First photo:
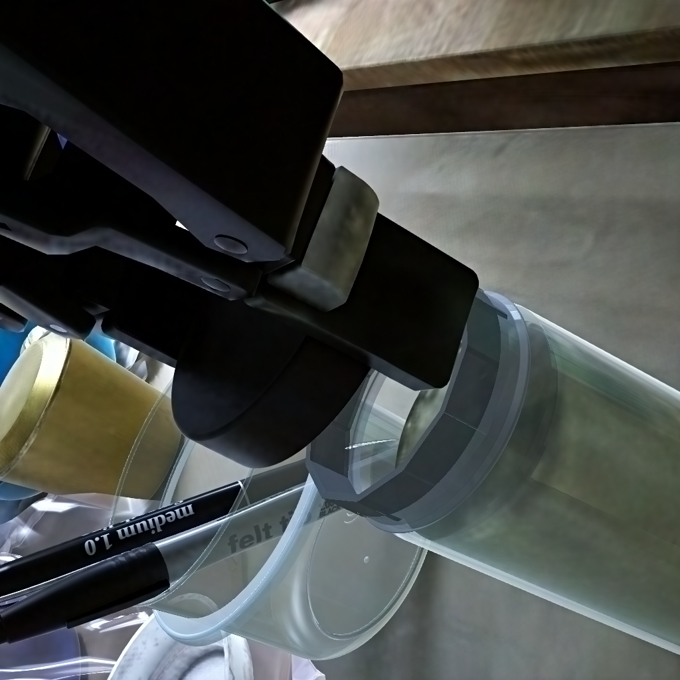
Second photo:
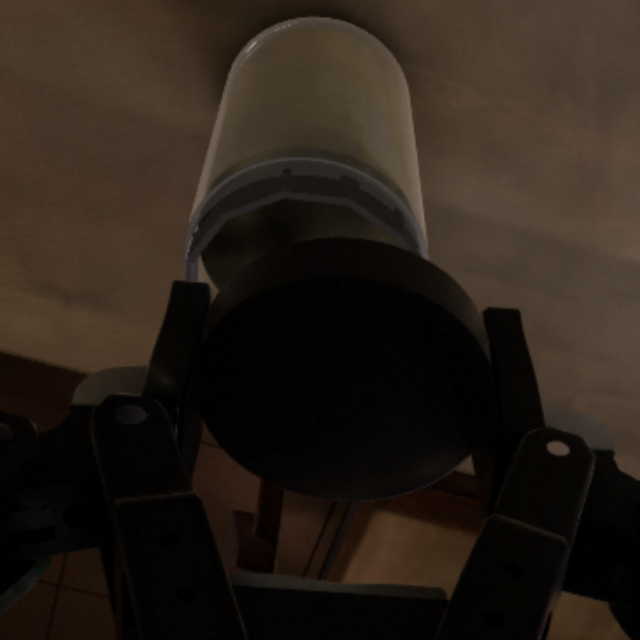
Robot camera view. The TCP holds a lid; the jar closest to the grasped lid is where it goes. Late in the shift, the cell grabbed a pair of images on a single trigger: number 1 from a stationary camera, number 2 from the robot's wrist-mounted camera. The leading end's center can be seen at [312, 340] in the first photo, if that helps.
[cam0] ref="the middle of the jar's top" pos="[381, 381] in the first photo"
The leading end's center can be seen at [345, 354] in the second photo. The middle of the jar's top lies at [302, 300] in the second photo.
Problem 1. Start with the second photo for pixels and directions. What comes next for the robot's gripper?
Tilt the lid's tail end 3° toward the camera, pivoting on its leading end. Shift the lid 8.6 mm left and 3.6 mm toward the camera. Then guide it straight on.

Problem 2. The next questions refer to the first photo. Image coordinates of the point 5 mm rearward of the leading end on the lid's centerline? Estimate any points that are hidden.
[290, 327]

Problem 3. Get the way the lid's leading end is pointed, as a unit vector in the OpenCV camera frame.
[0.78, 0.46, 0.43]

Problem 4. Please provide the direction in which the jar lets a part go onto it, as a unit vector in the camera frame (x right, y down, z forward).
[0.79, 0.42, 0.45]

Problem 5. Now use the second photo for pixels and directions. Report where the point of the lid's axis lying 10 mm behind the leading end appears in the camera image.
[344, 389]

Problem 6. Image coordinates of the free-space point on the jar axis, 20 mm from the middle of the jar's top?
[296, 362]

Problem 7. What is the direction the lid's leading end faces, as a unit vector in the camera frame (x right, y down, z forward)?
[0.03, -0.59, 0.80]

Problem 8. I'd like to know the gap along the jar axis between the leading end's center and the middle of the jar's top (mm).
11.4

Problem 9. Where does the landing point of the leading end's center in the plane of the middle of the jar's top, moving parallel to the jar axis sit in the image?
[346, 319]

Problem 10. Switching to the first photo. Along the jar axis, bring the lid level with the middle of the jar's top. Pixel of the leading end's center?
[361, 366]

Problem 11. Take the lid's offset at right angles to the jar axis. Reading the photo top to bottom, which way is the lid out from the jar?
Toward the top

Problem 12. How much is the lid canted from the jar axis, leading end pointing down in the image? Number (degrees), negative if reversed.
2

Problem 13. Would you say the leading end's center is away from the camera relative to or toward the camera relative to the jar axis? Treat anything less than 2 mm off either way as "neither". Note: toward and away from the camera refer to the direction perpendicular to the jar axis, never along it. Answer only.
Away

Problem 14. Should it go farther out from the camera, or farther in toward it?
Farther in toward the camera, 9.3 mm.
